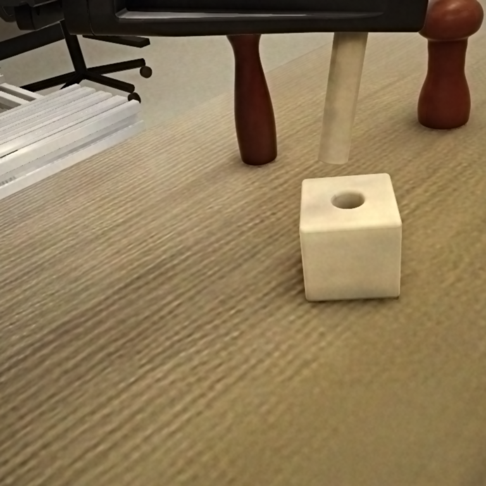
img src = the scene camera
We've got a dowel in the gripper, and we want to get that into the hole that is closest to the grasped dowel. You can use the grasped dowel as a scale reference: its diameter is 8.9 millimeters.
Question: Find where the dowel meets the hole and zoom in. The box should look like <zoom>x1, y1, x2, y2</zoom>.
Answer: <zoom>200, 50, 440, 290</zoom>
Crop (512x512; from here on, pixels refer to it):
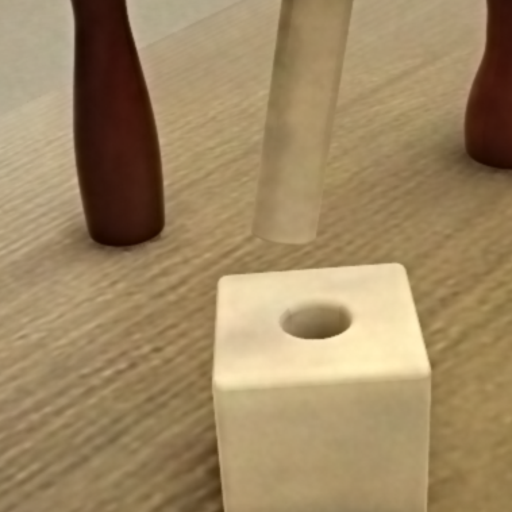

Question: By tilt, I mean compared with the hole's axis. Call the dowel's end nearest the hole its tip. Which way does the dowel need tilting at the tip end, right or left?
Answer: Right

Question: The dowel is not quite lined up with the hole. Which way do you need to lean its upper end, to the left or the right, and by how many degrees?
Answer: To the left, 11°

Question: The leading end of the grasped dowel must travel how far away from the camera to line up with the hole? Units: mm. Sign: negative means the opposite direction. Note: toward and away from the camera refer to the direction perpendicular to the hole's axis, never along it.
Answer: 0

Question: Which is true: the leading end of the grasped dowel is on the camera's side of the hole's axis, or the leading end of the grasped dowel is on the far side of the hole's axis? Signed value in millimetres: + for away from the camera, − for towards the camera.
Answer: 0

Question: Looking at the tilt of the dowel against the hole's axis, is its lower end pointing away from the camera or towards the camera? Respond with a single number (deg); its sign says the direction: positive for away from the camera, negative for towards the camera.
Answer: -10

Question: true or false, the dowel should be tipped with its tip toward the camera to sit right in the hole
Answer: false

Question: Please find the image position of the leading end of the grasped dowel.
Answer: [282, 235]

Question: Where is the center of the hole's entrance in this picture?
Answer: [315, 317]

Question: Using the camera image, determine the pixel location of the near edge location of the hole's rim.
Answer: [316, 336]

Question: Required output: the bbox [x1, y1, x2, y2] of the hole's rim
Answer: [279, 299, 352, 336]

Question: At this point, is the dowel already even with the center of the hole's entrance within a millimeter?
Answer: No

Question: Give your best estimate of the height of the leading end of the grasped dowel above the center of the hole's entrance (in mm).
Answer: 13 mm

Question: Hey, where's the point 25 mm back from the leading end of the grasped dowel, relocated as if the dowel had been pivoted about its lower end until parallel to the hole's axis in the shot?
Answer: [273, 57]
